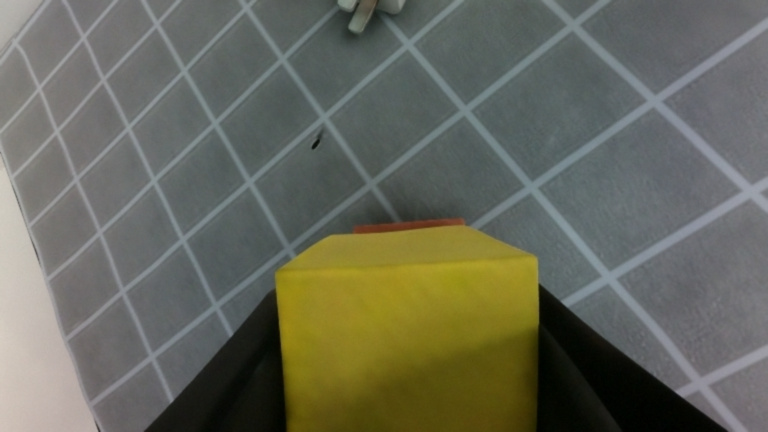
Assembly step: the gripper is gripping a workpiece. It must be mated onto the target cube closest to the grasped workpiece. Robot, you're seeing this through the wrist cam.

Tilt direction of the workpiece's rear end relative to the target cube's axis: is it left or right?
Right

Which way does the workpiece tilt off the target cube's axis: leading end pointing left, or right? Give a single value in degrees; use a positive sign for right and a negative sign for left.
-13
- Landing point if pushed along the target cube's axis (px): (405,292)
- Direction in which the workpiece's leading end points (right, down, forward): [0.04, -0.06, 1.00]
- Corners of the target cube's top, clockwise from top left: (340,226), (464,216), (476,353), (346,348)
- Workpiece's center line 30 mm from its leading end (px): (404,367)

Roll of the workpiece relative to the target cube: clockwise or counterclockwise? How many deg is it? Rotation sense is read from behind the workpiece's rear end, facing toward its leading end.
Clockwise, 2°

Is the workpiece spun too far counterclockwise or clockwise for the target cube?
Clockwise

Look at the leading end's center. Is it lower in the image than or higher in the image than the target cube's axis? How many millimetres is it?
Lower, 2.1 mm

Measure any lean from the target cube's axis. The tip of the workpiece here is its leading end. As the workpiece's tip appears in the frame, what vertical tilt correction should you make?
Tip tilted down

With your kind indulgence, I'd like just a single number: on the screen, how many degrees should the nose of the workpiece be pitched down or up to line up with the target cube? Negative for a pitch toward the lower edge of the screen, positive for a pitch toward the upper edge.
-8°
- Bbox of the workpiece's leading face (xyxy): [329, 224, 470, 367]
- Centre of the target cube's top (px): (403,285)
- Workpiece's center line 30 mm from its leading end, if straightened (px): (357,336)
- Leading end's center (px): (399,297)

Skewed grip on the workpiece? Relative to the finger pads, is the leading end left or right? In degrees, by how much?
0°
